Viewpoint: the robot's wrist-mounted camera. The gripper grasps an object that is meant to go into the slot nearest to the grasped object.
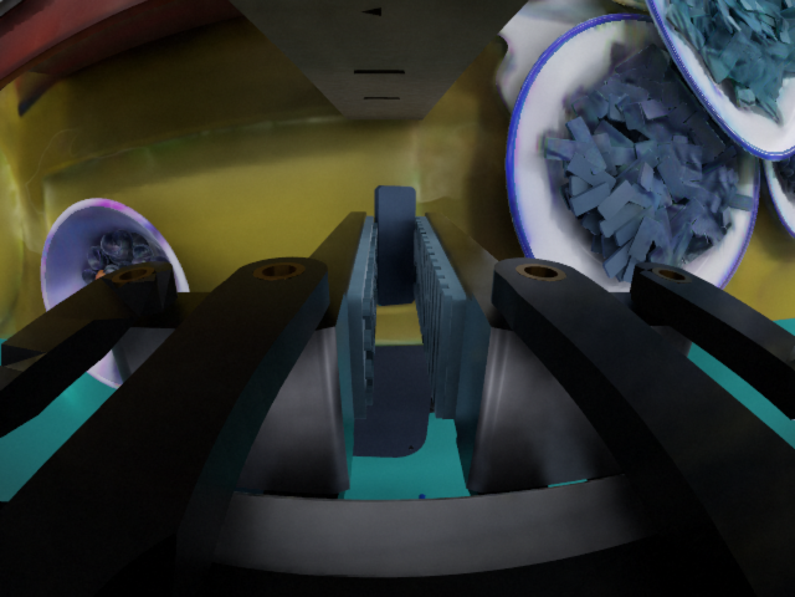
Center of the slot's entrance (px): [379, 71]
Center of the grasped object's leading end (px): [396, 185]
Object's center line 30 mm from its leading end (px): [395, 290]
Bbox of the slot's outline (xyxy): [353, 69, 405, 73]
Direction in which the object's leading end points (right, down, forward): [0.00, -0.98, -0.22]
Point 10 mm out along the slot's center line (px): [378, 105]
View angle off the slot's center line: 76.7 degrees
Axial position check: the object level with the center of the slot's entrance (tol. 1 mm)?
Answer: No
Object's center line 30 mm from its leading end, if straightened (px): [394, 287]
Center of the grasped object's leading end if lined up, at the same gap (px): [378, 185]
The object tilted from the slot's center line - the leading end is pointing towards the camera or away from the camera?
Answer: Away
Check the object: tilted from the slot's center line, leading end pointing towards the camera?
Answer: No
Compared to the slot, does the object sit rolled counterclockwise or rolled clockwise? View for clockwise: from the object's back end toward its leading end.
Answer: Clockwise
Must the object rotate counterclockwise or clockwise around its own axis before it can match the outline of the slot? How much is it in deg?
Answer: Counterclockwise, 20.5 degrees
